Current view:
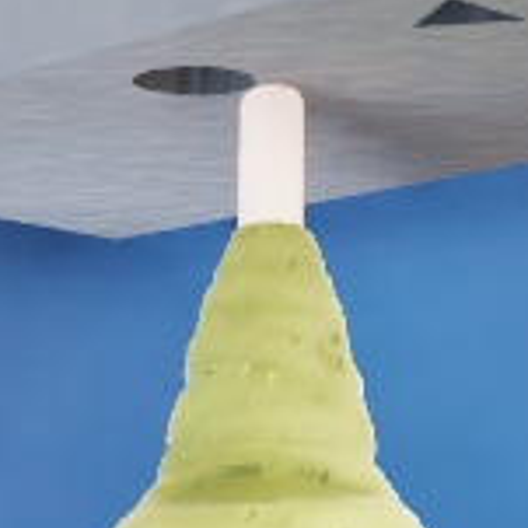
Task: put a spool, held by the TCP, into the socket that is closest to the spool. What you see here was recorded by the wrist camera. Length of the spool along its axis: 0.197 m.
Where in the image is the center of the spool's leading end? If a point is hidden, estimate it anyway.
(272, 94)

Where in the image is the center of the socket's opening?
(194, 81)

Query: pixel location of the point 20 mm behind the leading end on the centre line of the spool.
(268, 380)

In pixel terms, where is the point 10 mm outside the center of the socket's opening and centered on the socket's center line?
(190, 231)

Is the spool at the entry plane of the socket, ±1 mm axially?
yes

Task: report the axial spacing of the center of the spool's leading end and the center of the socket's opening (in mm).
0 mm

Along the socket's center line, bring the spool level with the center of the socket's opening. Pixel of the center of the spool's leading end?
(272, 87)

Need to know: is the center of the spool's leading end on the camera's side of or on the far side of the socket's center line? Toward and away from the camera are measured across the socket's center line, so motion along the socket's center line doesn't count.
far side

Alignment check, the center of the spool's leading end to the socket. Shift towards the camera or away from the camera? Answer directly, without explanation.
towards

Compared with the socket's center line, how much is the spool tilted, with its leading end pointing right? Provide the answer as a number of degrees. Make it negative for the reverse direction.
-1

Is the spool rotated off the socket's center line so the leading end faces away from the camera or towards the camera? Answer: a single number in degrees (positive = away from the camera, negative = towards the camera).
10

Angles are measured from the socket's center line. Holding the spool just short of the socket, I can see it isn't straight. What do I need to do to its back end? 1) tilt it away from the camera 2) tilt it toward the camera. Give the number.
1

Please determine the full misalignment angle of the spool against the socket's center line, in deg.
10 degrees
